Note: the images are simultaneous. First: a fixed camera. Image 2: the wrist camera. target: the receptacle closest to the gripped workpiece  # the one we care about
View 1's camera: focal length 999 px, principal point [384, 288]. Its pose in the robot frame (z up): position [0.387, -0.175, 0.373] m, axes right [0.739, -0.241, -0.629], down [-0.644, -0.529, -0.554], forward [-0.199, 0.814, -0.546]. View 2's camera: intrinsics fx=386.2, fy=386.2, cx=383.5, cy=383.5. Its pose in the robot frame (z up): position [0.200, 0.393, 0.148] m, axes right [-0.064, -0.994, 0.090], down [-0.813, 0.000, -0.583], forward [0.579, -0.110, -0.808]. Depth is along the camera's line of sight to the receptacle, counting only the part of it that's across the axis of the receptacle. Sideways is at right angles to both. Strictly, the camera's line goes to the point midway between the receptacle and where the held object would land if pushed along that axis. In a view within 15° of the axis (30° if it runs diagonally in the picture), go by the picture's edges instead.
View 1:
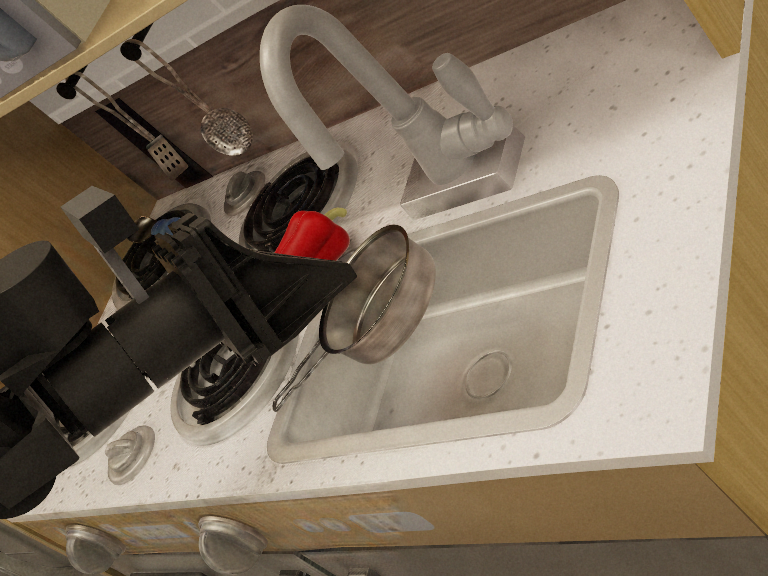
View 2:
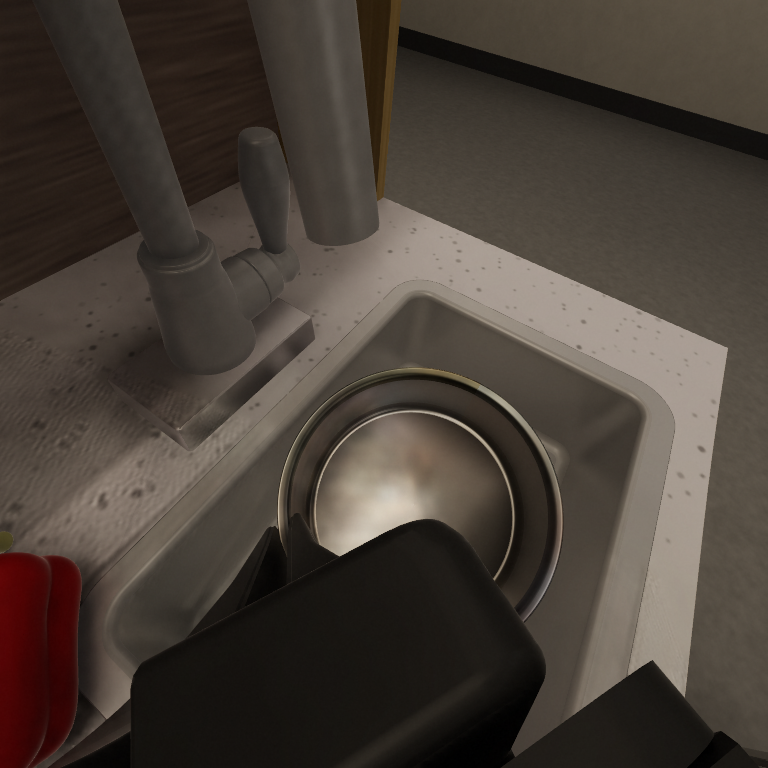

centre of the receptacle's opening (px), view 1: [431, 321]
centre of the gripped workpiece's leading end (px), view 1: [396, 308]
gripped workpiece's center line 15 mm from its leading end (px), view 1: [378, 297]
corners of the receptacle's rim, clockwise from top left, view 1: [338, 265], [601, 184], [564, 402], [276, 445]
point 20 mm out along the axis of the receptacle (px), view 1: [412, 305]
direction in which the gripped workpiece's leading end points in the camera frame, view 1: [0.78, 0.47, 0.41]
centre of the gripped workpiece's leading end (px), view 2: [413, 504]
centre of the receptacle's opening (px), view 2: [436, 488]
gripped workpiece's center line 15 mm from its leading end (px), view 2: [416, 499]
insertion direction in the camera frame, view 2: [-0.09, 0.58, 0.81]
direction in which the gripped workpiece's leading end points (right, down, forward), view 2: [0.00, 0.41, 0.91]
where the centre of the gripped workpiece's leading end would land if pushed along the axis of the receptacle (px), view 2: [407, 516]
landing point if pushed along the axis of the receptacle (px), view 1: [411, 321]
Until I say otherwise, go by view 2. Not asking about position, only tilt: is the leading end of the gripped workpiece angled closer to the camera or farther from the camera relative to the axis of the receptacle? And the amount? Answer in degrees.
13° farther
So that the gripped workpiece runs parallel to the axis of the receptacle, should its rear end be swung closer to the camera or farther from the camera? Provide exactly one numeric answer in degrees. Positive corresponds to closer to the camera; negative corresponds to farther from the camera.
-13
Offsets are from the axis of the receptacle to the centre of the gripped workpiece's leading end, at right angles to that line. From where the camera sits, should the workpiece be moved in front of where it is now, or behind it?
behind
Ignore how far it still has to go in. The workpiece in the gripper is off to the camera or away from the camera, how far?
To the camera, 18.5 mm.
